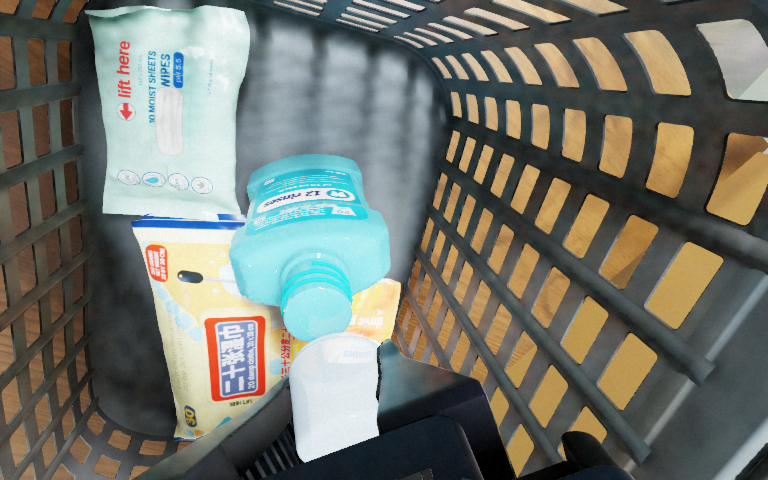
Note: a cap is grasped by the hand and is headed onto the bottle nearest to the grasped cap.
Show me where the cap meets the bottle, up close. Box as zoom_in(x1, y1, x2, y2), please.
zoom_in(210, 240, 440, 470)
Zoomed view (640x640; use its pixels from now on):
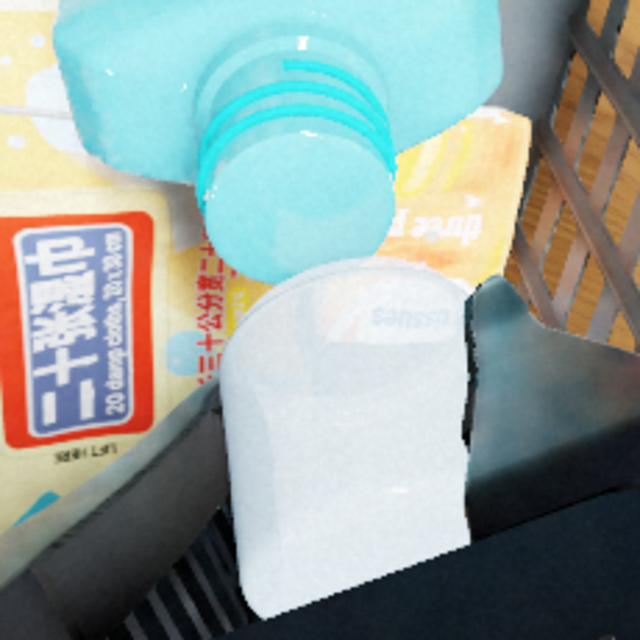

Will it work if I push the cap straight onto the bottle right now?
Not yet. Tilt the cap's back end 2° left and 13° towards the camera, pivoting on its leading end. Shift the cap 5 mm left and 9 mm towards the camera. Then slide it straight on.

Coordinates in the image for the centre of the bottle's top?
(302,216)

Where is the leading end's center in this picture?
(350,331)

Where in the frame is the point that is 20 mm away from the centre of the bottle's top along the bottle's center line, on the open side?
(311,315)

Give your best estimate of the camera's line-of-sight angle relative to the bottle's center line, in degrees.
37°

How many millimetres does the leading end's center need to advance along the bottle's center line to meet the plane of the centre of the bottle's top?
14 mm

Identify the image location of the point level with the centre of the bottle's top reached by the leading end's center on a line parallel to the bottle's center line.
(341,265)

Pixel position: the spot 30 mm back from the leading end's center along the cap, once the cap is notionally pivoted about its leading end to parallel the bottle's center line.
(375,522)
